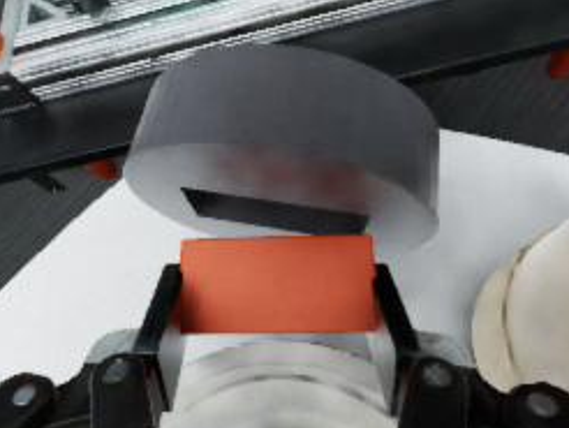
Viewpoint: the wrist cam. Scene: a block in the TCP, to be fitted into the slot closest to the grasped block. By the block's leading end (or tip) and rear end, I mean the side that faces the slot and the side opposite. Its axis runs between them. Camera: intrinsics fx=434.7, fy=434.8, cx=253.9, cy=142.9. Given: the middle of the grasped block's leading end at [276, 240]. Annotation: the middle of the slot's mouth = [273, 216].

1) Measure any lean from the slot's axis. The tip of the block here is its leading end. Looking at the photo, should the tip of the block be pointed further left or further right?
It should be pointed further right.
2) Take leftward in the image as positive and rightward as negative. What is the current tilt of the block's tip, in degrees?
12.0°
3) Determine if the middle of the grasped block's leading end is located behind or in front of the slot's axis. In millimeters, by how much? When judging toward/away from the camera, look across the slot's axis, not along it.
Can't tell exactly from this view: probably between 12.0 mm in front and 0.0 mm. I'd look again from closer, or from another side.
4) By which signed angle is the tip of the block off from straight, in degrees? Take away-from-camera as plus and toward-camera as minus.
-8.3°
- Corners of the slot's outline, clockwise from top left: [179, 186], [370, 216], [358, 242], [197, 216]
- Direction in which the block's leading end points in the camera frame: [-0.02, -0.94, 0.33]
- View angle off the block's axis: 83.6°
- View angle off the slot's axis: 72.1°
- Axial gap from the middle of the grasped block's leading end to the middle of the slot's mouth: 9.1 mm
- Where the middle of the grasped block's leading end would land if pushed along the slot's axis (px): [280, 215]
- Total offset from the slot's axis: 3.1 mm
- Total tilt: 14.5°
